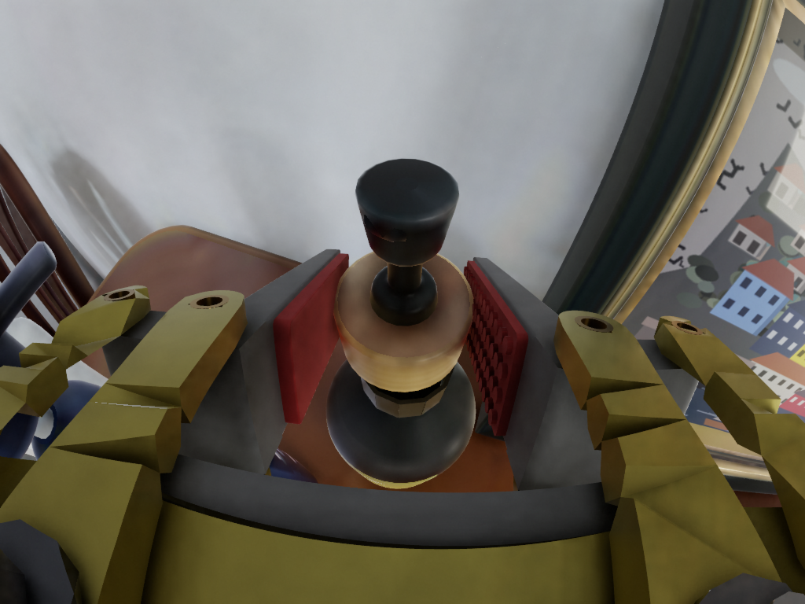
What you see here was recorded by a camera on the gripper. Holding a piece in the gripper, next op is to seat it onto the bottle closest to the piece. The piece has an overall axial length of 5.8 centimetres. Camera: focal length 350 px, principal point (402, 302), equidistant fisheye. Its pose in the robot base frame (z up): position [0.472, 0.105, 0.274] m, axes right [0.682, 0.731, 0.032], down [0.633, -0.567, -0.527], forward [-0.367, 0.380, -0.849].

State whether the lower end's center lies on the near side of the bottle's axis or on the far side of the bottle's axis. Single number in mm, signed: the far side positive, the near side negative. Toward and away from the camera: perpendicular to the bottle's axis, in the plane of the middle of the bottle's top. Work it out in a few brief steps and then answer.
Lower end at (402, 336), bottle at (406, 357)
Gap along the axis ≈ 6.4 mm
Pushed straight on, it lands at (401, 345)
Its miss has a component of 11.5 px to the far side
Scale that way ≈ 2.81 px/mm
Offset = 11.5 / 2.81 = 4.1 mm
So: 4.1
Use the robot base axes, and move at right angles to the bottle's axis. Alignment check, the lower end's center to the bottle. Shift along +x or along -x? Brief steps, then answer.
Move right ≈ 1.8 mm, along [0.74, 0.67, 0.00]
Move to the far side ≈ -4.1 mm, along [-0.67, 0.74, 0.00]
x: 1.8 × 0.74 + -4.1 × -0.67 = 4.1 mm
So: +x
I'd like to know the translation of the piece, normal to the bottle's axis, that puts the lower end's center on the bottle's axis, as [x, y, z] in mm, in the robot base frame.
[4.1, -1.8, 0.0]
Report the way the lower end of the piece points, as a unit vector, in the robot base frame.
[0.03, -0.01, -1.00]
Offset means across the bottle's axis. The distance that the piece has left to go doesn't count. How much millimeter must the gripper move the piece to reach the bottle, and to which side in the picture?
1.8 mm to the right
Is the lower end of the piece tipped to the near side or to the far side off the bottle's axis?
near side
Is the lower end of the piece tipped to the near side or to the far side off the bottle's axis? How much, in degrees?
2 degrees to the near side
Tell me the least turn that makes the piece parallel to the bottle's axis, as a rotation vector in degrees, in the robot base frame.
[1, 2, 0]
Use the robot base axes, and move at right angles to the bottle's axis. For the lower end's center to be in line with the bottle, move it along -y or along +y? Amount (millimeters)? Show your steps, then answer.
Move right ≈ 1.8 mm, along [0.74, 0.67, 0.00]
Move to the far side ≈ -4.1 mm, along [-0.67, 0.74, 0.00]
y: 1.8 × 0.67 + -4.1 × 0.74 = -1.8 mm
So: 1.8 mm -y
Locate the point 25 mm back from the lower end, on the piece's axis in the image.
(404, 290)
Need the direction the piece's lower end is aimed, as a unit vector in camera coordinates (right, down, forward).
[-0.02, 0.55, 0.83]
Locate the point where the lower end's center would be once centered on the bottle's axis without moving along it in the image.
(407, 349)
